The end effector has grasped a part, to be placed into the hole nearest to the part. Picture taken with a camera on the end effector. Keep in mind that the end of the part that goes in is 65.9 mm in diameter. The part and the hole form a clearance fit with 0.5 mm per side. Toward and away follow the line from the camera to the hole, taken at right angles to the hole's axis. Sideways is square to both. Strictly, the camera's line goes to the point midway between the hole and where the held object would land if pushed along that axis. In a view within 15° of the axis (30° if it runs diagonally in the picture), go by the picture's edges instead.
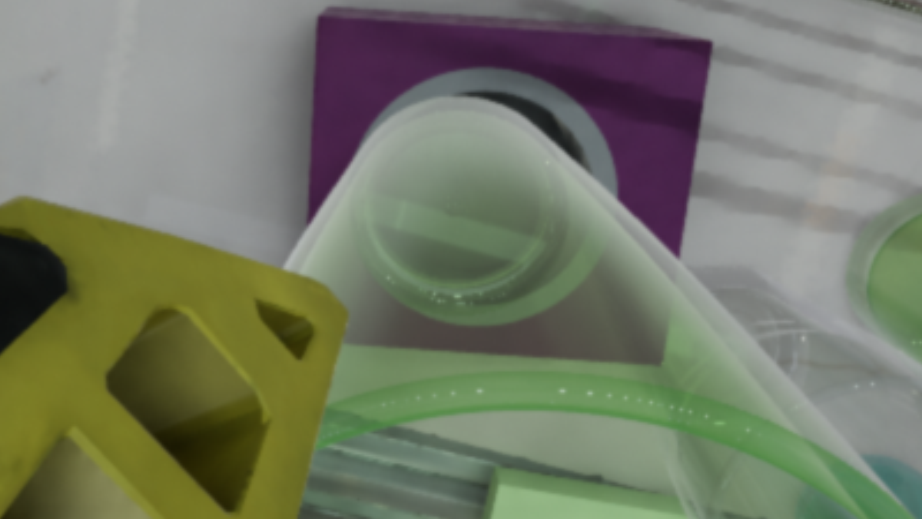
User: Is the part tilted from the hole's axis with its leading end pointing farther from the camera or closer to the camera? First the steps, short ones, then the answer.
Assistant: If it were straight, the part would be seen about 19° from end-on
It's seen about 22° from end-on
Its tail end leans 22 - 19 = 3° farther from the camera, so its leading end points closer to the camera
Final answer: Closer
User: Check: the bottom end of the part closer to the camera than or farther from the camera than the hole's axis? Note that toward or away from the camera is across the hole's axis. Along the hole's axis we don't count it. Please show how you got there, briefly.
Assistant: Leading end at [455, 200], hole at [481, 201]
Gap along the axis ≈ 14.8 mm
Pushed straight in, it lands at [450, 184]
Its miss has a component of 26.5 px closer to the camera
Scale that way ≈ 3.21 px/mm
Offset = 26.5 / 3.21 = 8.3 mm
Final answer: Closer
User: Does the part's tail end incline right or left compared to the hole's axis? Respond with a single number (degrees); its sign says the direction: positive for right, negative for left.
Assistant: -4
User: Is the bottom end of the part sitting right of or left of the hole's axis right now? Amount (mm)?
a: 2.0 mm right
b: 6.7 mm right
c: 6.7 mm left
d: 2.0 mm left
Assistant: c
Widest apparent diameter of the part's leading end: 218 px
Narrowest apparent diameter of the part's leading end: 202 px
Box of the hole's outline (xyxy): [369, 91, 593, 305]
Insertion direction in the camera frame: [0.02, -0.19, 0.98]
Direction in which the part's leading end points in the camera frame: [0.08, -0.25, 0.96]
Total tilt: 5°
